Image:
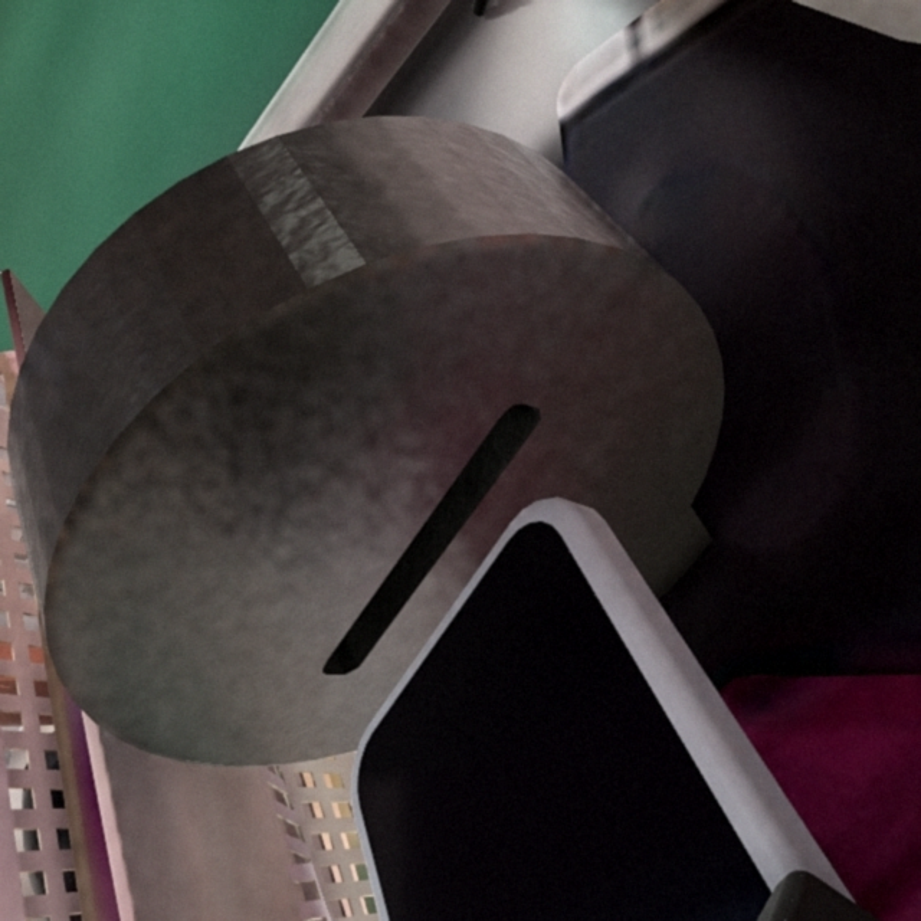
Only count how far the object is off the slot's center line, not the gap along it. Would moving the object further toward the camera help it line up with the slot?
No
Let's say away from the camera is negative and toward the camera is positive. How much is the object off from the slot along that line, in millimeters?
+5.8 mm
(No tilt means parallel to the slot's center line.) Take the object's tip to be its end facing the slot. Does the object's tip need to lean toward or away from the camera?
It needs to lean toward the camera.
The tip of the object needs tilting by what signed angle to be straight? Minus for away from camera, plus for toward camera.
+10.9°
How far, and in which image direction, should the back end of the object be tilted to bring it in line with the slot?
5.1° to the right
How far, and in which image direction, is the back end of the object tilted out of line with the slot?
5.1° to the left
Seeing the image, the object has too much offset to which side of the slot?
The left
